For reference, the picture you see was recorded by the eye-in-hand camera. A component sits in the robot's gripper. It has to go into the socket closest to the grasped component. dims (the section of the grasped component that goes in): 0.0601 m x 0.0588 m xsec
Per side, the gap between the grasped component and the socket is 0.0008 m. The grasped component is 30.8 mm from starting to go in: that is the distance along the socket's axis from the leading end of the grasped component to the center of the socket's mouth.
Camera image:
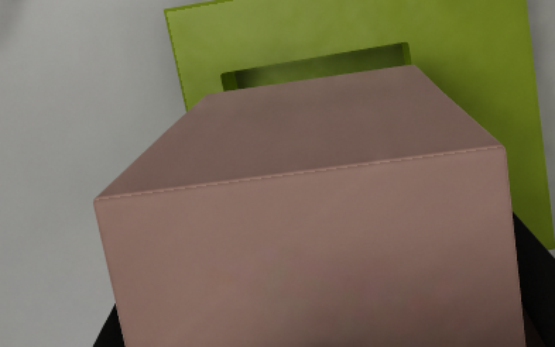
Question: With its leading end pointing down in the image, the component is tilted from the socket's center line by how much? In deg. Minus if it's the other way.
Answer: +1.4
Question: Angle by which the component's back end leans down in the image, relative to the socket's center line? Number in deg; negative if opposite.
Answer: -1.4
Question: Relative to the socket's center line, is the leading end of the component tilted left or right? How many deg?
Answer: Left, 0.9 degrees
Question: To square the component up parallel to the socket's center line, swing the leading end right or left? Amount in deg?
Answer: Right, 0.9 degrees
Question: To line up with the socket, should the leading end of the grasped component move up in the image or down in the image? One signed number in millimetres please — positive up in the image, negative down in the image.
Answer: +1.5
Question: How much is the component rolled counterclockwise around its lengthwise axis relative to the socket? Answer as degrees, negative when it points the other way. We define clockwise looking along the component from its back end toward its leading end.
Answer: -1.8
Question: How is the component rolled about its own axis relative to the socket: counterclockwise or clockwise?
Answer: Clockwise
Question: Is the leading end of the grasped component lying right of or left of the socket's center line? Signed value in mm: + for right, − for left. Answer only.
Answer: -1.2
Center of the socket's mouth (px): (330, 146)
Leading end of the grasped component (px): (326, 177)
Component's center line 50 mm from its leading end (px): (327, 236)
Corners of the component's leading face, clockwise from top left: (205, 93), (416, 63), (440, 257), (239, 286)
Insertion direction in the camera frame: [-0.03, -0.21, 0.98]
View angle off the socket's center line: 14.1 degrees
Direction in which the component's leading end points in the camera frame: [-0.04, -0.18, 0.98]
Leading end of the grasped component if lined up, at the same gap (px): (330, 172)
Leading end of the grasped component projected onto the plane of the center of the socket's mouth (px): (327, 151)
